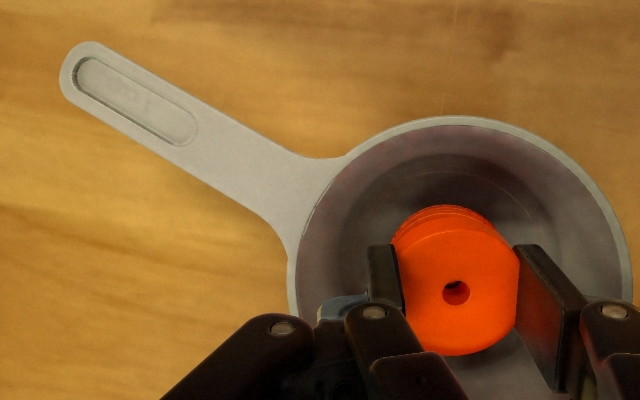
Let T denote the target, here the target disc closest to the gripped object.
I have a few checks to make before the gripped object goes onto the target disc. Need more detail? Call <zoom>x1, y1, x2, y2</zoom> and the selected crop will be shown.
<zoom>310, 130, 580, 400</zoom>
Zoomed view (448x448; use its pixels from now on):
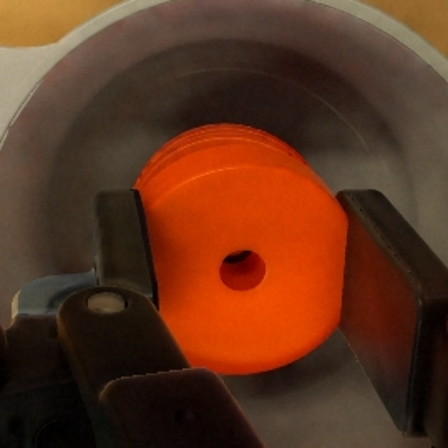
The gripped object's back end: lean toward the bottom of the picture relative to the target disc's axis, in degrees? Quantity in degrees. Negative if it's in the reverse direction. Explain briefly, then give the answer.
Leading end at (231, 246)
10 mm back along its center line: (241, 274)
If it were straight, that would be at (233, 255)
The difference has a component of 19.5 px toward the bottom of the picture
At about 6.29 px/mm, that's 19.5 / 6.29 = 3.1 mm
Its back end leans asin(3.1 / 10) = 18° that way, so its leading end points toward the top of the picture
Answer: 18
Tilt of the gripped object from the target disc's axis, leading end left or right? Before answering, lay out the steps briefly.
Leading end at (231, 246)
10 mm back along its center line: (241, 274)
If it were straight, that would be at (233, 255)
The difference has a component of 8.7 px right
At about 6.45 px/mm, that's 8.7 / 6.45 = 1.3 mm
Its back end leans asin(1.3 / 10) = 7° that way, so its leading end points left
Answer: left
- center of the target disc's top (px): (228, 238)
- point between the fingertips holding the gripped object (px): (233, 242)
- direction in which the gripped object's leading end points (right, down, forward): [0.04, -0.32, 0.95]
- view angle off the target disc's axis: 8 deg
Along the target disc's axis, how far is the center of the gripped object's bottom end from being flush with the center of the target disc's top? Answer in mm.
Hard to tell from nearly end-on: roughly 7 to 27 mm. A look from the side would settle it.
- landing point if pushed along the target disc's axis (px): (229, 238)
